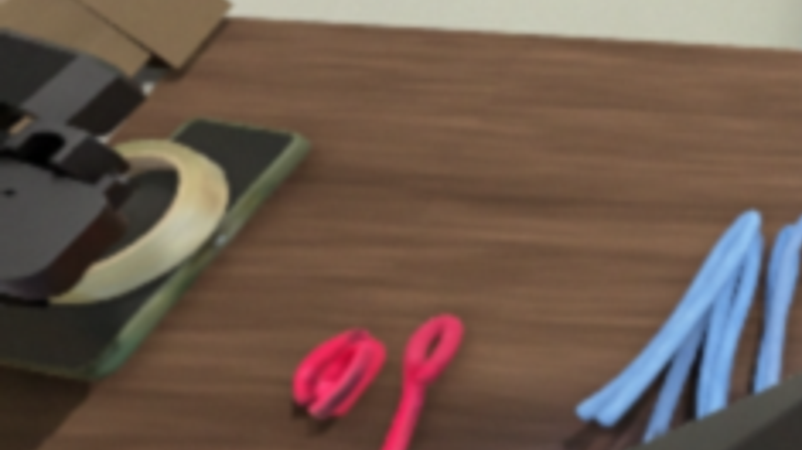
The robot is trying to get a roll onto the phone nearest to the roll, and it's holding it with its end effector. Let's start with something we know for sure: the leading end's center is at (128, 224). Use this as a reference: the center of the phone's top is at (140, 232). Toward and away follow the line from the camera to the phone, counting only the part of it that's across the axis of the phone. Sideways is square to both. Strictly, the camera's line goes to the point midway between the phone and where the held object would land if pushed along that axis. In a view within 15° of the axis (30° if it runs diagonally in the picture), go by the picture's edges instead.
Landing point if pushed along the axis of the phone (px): (134, 227)
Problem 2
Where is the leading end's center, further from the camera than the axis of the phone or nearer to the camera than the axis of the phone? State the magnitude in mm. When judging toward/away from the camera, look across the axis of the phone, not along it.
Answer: Can't tell exactly from this view: somewhere between 2.0 mm further and 12.0 mm further. A closer look or another angle would help.
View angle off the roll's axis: 58.6°
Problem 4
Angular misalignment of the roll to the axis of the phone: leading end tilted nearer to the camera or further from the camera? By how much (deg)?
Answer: Nearer, 0.8°
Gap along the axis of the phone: 3.0 mm
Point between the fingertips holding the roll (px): (51, 285)
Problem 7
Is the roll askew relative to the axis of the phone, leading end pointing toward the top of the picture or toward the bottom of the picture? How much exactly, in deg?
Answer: Up, 1.0°
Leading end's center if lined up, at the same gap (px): (134, 229)
